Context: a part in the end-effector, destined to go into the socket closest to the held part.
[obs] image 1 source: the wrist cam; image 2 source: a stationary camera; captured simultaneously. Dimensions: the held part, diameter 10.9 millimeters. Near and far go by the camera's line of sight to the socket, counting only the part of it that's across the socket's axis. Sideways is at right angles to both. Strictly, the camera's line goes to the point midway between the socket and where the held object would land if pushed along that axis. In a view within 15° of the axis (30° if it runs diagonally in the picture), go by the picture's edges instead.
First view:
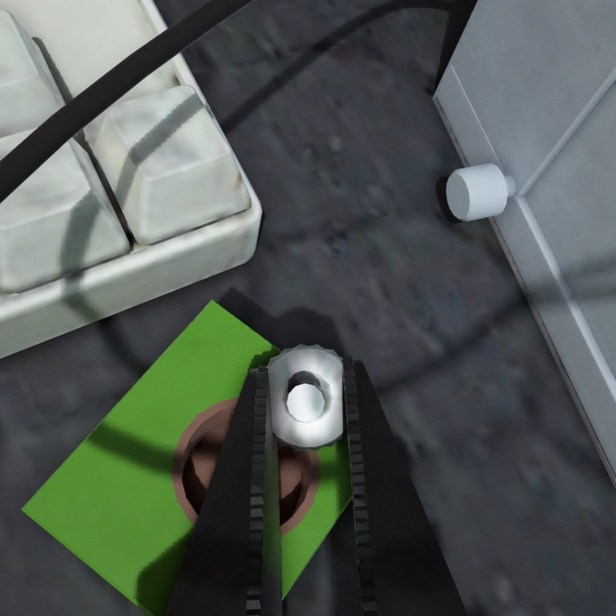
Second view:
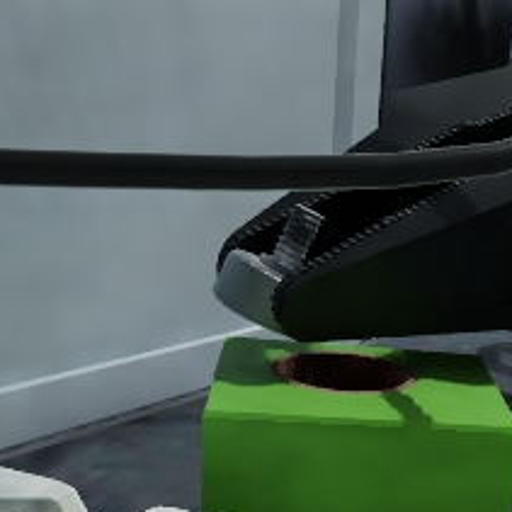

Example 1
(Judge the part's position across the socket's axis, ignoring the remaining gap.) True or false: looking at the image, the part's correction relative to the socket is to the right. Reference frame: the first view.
False

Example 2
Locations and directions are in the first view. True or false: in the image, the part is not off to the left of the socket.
True

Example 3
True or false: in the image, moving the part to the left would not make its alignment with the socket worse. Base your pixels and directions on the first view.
True

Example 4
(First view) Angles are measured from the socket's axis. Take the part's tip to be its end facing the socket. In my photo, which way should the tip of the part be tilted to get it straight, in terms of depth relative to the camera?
Toward the camera

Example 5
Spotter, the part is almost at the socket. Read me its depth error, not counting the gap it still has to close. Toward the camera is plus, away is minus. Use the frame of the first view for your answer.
-9.0 mm

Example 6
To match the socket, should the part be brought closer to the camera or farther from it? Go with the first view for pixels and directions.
Closer
